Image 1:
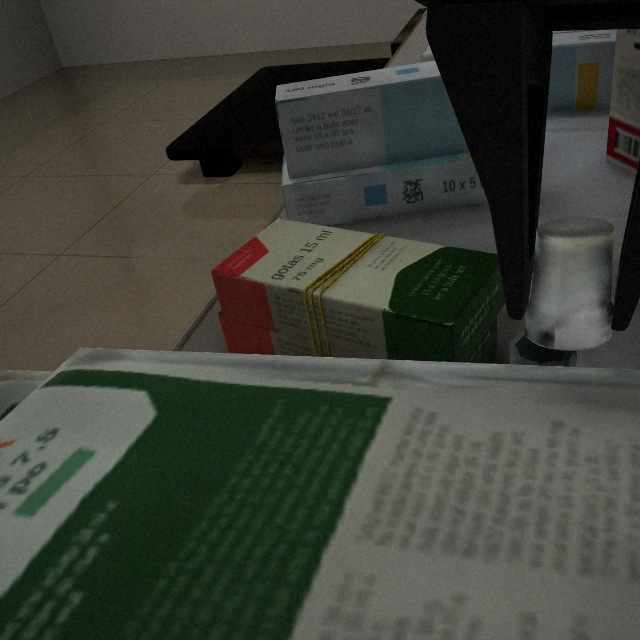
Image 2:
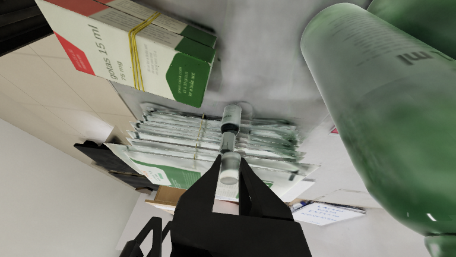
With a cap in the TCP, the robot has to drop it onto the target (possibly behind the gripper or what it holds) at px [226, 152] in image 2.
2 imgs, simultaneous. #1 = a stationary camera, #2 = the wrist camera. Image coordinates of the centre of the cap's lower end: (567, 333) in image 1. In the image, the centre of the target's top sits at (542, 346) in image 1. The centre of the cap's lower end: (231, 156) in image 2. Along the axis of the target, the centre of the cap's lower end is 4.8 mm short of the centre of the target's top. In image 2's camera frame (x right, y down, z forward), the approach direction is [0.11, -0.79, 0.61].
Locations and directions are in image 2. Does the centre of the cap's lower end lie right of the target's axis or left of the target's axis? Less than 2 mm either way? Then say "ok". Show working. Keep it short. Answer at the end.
Leading end at (231, 156), target at (226, 152)
Gap along the axis ≈ 4.8 mm
Pushed straight on, it lands at (231, 152)
Its miss has a component of 5.3 px right
Scale that way ≈ 0.86 px/mm
Offset = 5.3 / 0.86 = 6.2 mm
So: right

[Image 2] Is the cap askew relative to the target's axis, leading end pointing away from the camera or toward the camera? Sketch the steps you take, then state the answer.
If it were straight, the cap would be seen about 64° from end-on
It's seen about 53° from end-on
Its tail end leans 64 - 53 = 11° toward the camera, so its leading end points away from the camera
So: away
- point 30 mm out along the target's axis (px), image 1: (546, 250)
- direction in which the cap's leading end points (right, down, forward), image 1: [0.08, 0.90, 0.42]
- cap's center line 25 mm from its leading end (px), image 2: (229, 177)
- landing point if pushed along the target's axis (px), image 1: (566, 348)
